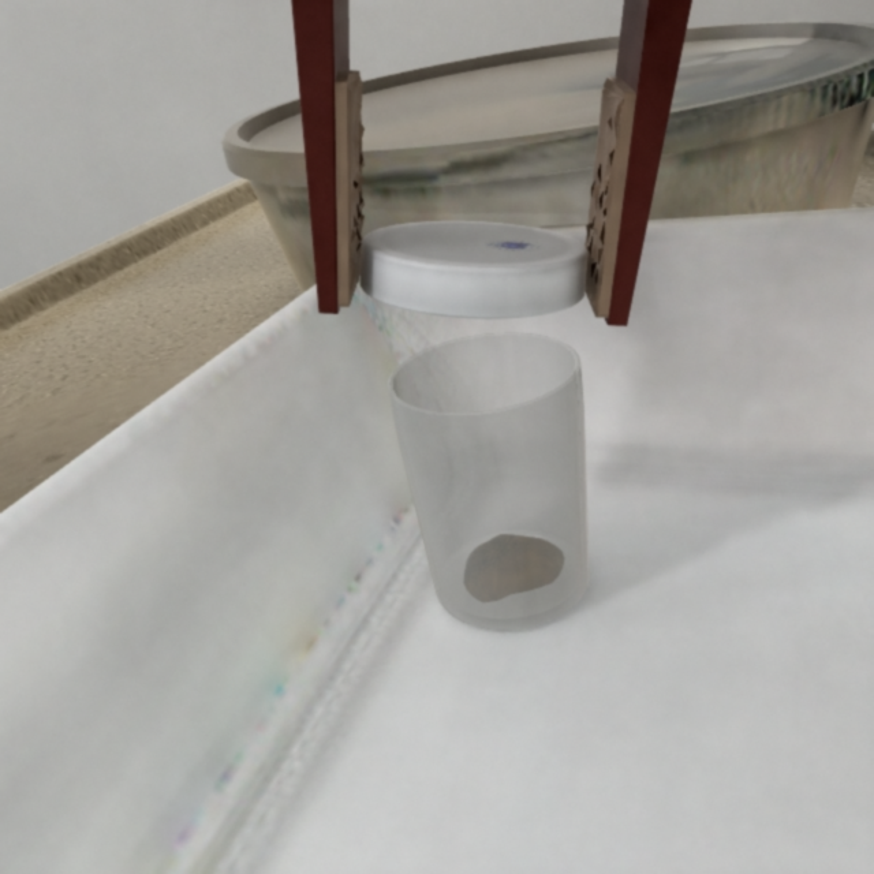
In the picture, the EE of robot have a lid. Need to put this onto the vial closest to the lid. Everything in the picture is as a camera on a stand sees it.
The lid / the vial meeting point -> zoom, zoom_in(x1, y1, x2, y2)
zoom_in(270, 110, 600, 440)
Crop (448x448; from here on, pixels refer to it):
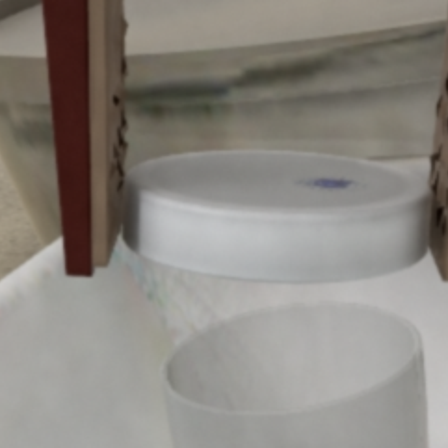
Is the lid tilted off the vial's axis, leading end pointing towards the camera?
yes
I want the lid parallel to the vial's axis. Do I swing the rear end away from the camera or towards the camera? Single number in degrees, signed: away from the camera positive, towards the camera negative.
-4
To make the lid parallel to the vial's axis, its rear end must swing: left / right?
left
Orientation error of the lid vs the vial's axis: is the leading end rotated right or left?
left
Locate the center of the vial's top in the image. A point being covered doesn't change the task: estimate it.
(289, 351)
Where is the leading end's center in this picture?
(274, 240)
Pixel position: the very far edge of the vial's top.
(282, 303)
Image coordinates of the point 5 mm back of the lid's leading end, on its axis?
(276, 206)
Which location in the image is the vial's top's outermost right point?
(422, 333)
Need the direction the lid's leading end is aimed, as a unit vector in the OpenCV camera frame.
[-0.03, 0.91, 0.41]
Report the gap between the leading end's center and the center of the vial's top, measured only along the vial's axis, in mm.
17.5
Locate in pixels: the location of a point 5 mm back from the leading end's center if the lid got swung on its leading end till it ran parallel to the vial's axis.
(269, 207)
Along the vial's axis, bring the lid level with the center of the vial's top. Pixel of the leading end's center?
(289, 351)
